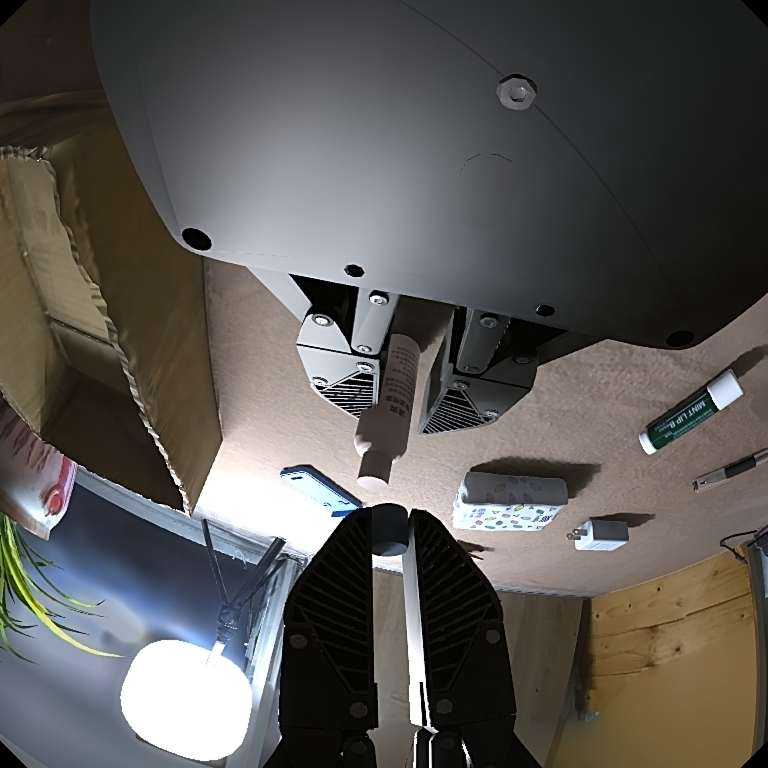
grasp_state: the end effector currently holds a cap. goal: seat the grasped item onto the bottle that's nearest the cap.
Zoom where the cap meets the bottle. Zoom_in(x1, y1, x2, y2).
zoom_in(340, 470, 460, 590)
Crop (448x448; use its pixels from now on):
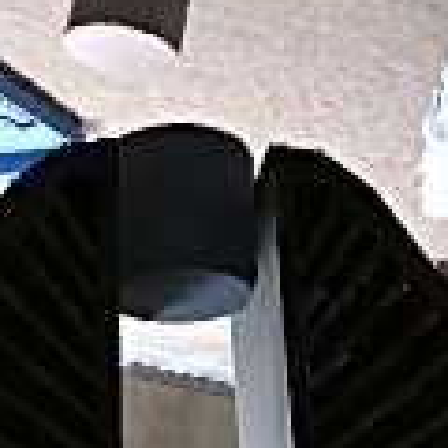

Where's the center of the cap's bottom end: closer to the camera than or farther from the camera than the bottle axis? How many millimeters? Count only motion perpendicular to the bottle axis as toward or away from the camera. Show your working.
Leading end at (175, 158), bottle at (120, 52)
Gap along the axis ≈ 8.1 mm
Pushed straight on, it lands at (188, 84)
Its miss has a component of 19.9 px farther from the camera
Scale that way ≈ 4.18 px/mm
Offset = 19.9 / 4.18 = 4.8 mm
So: Farther, 4.8 mm

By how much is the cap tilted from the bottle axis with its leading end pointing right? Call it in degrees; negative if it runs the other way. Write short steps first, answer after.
Leading end at (175, 158)
10 mm back along its center line: (179, 249)
If it were straight, that would be at (159, 253)
The difference has a component of 18.4 px right
At about 10.68 px/mm, that's 18.4 / 10.68 = 1.7 mm
Its rear end leans asin(1.7 / 10) = 10° that way, so its leading end points left
So: -10

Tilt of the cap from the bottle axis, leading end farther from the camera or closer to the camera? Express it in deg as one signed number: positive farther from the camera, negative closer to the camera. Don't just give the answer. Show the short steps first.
If it were straight, the cap would be seen about 69° from end-on
It's seen about 61° from end-on
Its rear end leans 69 - 61 = 8° closer to the camera, so its leading end points farther from the camera
So: 8

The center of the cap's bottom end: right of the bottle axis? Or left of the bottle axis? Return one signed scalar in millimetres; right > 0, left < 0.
7.1

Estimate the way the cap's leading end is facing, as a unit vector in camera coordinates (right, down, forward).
[-0.03, -0.65, 0.76]
